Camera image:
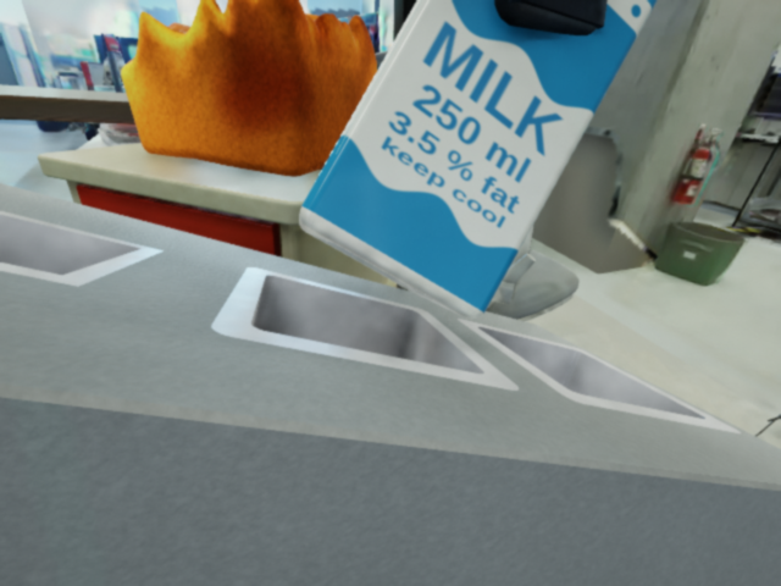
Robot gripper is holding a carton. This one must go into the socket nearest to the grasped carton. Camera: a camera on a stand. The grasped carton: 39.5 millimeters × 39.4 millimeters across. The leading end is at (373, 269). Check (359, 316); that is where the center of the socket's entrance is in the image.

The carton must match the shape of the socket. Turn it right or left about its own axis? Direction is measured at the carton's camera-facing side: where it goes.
Right
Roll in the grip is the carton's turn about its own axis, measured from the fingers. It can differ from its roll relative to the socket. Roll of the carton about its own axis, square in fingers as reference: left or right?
Left
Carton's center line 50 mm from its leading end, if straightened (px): (443, 37)
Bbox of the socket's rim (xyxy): [249, 273, 489, 376]
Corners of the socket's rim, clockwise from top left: (266, 273), (416, 310), (489, 376), (249, 327)
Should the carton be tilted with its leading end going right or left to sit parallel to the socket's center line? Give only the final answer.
Right
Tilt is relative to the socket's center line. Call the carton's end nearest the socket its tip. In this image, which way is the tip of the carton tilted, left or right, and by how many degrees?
Left, 12.4 degrees
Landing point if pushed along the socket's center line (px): (359, 316)
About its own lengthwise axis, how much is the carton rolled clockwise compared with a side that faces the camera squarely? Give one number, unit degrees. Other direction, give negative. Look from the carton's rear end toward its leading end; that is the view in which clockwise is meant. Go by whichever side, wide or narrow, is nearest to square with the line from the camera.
-11.9
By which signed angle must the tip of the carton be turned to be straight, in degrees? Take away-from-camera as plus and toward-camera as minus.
+8.6°
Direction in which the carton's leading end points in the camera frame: [-0.49, 0.87, 0.00]
